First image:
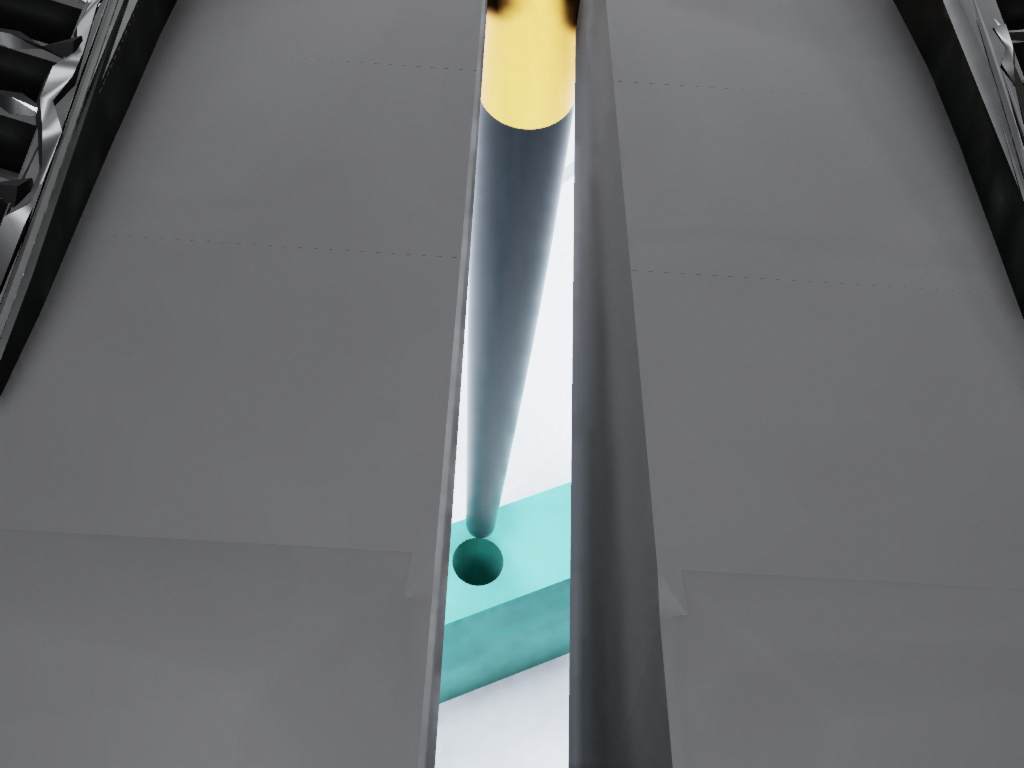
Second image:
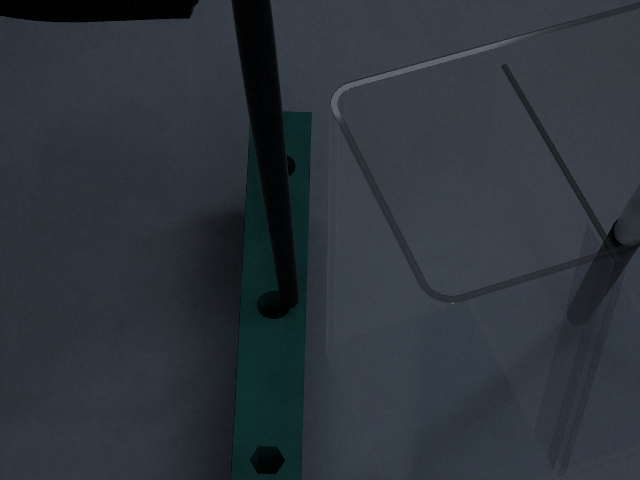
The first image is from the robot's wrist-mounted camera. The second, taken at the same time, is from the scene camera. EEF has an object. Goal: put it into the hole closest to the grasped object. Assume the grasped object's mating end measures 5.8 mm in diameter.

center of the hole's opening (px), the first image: (477, 561)
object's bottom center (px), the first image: (480, 528)
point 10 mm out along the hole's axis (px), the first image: (480, 536)
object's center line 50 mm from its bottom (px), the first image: (493, 401)
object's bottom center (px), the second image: (290, 304)
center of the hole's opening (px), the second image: (273, 304)
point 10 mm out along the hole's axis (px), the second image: (273, 280)
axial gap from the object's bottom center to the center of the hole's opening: 3.0 mm
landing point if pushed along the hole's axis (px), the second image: (290, 311)
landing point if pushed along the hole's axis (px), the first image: (479, 535)
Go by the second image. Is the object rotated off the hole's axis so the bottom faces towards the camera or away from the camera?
towards
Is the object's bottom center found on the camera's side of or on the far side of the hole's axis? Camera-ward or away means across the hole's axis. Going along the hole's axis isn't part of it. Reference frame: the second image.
camera's side
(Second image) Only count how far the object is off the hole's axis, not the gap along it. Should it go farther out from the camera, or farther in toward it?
Farther out from the camera, 1.9 mm.
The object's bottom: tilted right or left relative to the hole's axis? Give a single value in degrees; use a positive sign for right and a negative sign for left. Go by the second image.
5
